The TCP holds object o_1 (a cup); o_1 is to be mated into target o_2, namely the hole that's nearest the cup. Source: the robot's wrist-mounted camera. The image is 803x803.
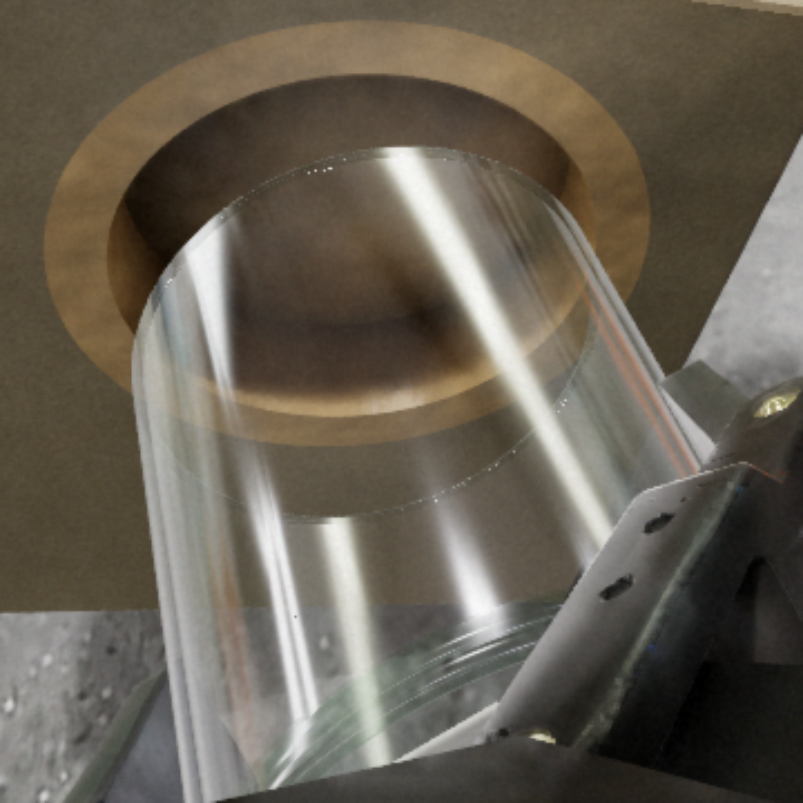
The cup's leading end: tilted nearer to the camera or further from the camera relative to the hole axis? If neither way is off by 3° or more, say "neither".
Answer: further

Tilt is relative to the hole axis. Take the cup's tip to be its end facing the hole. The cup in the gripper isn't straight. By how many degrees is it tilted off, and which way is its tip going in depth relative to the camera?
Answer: 10°, tip away from the camera

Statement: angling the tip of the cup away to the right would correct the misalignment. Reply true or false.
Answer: true

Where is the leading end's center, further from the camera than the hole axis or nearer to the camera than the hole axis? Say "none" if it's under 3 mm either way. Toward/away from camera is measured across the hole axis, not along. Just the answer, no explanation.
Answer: further

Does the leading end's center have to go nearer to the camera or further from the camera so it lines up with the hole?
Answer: nearer

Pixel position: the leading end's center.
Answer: (377, 347)

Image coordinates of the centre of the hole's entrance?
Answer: (361, 267)

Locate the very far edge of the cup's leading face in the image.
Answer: (397, 508)

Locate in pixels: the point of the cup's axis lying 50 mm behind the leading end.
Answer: (454, 572)

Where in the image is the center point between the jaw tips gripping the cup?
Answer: (455, 555)

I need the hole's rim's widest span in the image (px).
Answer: 490 px

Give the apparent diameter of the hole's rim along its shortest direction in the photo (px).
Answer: 340 px

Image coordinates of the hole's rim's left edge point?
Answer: (111, 292)

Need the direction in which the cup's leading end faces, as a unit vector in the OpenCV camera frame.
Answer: [-0.31, -0.51, 0.80]

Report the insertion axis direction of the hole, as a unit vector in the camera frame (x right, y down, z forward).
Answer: [-0.16, -0.66, 0.73]

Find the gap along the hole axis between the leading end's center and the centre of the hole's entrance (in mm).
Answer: 9 mm

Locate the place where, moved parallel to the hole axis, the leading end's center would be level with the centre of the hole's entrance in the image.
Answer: (373, 308)

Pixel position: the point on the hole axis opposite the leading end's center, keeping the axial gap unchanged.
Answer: (364, 305)
